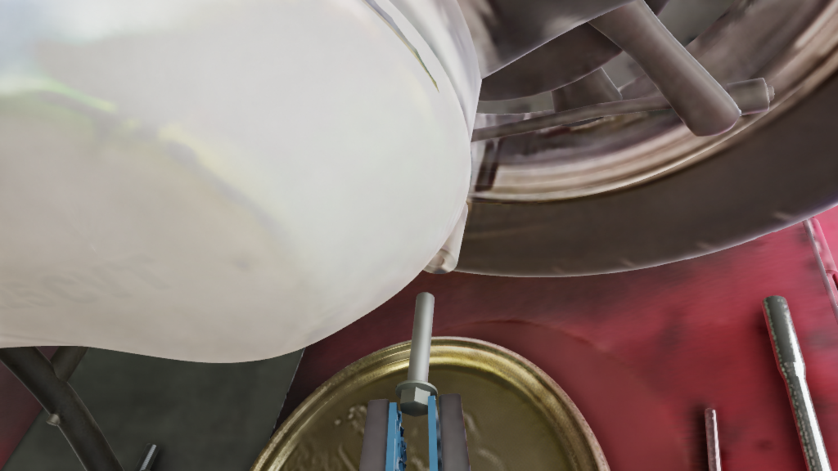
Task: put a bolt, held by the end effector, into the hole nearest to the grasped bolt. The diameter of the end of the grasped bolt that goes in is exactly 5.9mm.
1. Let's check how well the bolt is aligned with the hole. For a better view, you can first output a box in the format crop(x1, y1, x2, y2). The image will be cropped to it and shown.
crop(340, 250, 520, 430)
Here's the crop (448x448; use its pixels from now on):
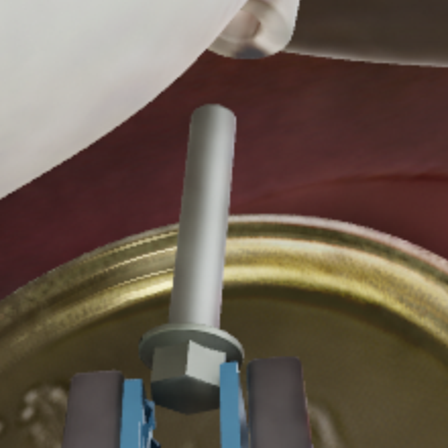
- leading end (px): (213, 115)
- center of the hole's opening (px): (236, 26)
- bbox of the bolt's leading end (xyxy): [191, 101, 236, 129]
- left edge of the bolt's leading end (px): (191, 112)
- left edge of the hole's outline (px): (212, 21)
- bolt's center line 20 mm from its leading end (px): (201, 245)
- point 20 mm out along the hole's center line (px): (209, 149)
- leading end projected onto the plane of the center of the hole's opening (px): (229, 46)
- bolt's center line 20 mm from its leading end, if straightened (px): (184, 248)
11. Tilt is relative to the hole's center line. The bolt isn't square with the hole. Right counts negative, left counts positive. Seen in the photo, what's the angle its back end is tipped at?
-5°
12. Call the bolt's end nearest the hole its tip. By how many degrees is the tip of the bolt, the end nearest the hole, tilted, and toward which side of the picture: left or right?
5° to the left
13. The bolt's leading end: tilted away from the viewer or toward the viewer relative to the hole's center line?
away
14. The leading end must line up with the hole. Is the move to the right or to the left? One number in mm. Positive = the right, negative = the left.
0
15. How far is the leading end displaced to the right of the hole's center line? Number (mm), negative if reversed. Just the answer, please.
0
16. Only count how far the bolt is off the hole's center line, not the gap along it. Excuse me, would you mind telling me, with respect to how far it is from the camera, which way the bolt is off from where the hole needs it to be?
Too far from the camera
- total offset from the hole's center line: 5 mm
